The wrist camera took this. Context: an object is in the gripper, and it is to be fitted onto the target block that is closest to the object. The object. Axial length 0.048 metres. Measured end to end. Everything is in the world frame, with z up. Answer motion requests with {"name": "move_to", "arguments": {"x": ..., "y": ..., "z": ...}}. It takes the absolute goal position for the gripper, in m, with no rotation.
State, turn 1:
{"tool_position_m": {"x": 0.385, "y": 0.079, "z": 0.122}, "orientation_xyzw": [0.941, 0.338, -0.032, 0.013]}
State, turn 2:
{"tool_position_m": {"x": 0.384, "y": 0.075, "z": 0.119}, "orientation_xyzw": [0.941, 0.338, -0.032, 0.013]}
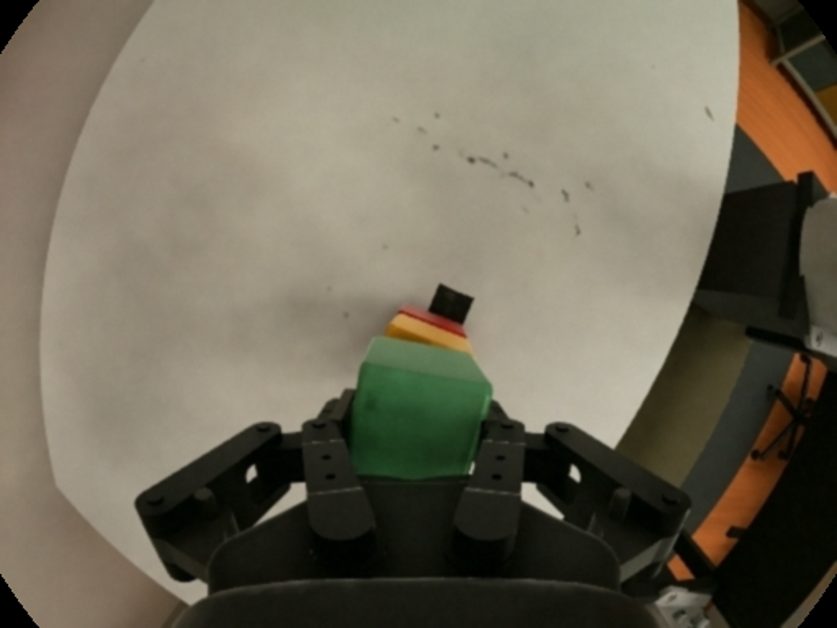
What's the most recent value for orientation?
[0.941, 0.338, -0.032, 0.013]
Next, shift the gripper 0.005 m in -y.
{"name": "move_to", "arguments": {"x": 0.384, "y": 0.070, "z": 0.119}}
